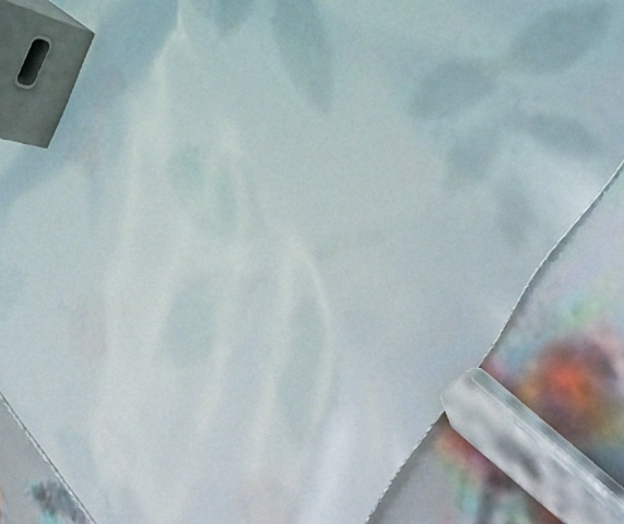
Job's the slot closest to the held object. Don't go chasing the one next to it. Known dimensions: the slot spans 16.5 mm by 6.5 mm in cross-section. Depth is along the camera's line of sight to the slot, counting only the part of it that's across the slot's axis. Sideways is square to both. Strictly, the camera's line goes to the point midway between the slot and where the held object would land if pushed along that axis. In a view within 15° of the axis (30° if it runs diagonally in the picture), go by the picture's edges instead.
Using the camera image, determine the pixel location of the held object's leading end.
(448, 384)
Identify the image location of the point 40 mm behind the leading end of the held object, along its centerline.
(588, 502)
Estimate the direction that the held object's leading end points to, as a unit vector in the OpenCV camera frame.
[-0.72, -0.57, 0.39]
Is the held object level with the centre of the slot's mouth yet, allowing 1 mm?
no
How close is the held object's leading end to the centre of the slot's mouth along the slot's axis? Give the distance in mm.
181.7 mm
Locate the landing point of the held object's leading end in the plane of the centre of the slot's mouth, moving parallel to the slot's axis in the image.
(41, 61)
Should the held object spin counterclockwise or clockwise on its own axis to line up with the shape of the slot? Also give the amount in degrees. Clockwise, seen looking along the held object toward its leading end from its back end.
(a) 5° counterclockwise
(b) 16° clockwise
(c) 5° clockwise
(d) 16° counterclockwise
b
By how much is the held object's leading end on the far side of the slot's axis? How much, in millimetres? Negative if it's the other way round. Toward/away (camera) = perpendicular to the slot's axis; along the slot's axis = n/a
1.9
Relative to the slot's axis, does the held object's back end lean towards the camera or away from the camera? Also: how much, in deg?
away, 5°
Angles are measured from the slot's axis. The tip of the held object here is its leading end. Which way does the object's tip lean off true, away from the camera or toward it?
Toward
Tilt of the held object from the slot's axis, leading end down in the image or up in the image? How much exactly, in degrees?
up, 1°
